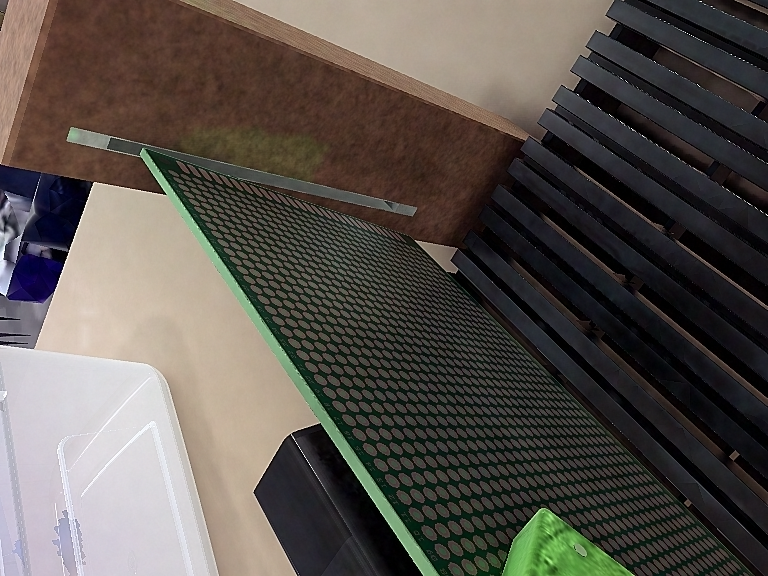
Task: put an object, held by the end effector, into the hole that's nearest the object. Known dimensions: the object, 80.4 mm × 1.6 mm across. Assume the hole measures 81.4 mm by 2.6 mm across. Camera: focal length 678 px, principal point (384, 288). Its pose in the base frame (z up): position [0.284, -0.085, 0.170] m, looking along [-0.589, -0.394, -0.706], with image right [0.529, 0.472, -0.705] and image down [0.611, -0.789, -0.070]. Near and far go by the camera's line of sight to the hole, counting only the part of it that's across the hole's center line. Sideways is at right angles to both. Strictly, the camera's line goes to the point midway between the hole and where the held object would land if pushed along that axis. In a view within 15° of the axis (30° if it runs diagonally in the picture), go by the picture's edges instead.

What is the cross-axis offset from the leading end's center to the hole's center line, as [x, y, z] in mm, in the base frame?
[0.0, 0.3, 1.6]
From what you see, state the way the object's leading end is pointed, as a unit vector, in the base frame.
[-1.00, -0.02, 0.00]
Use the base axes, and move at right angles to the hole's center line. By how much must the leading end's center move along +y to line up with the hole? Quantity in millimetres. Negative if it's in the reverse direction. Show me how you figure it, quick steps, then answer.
Move right ≈ -0.6 mm, along [0.00, 0.86, -0.50]
Move to the far side ≈ -1.6 mm, along [0.00, -0.50, -0.86]
y: -0.6 × 0.86 + -1.6 × -0.5 = 0.3 mm
So: 0.3
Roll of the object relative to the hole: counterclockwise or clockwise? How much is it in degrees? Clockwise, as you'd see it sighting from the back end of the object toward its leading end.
6° clockwise
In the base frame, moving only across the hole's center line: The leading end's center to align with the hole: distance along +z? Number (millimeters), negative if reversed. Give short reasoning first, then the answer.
Move right ≈ -0.6 mm, along [0.00, 0.86, -0.50]
Move to the far side ≈ -1.6 mm, along [0.00, -0.50, -0.86]
z: -0.6 × -0.5 + -1.6 × -0.86 = 1.7 mm
So: 1.7
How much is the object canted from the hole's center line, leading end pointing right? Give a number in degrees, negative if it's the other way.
-1
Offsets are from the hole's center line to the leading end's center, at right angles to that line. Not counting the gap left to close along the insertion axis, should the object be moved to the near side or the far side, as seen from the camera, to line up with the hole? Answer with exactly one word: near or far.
near
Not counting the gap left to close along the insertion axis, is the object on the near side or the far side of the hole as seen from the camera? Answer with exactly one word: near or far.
far
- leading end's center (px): (300, 202)
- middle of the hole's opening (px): (278, 181)
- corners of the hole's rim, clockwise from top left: (110, 137), (399, 204), (394, 211), (106, 148)
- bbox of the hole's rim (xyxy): [106, 137, 399, 211]
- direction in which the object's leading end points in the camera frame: [-0.54, -0.60, 0.59]
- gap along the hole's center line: 8.6 mm
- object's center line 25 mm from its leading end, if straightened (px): (354, 266)
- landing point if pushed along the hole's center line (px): (283, 183)
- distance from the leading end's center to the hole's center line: 1.7 mm
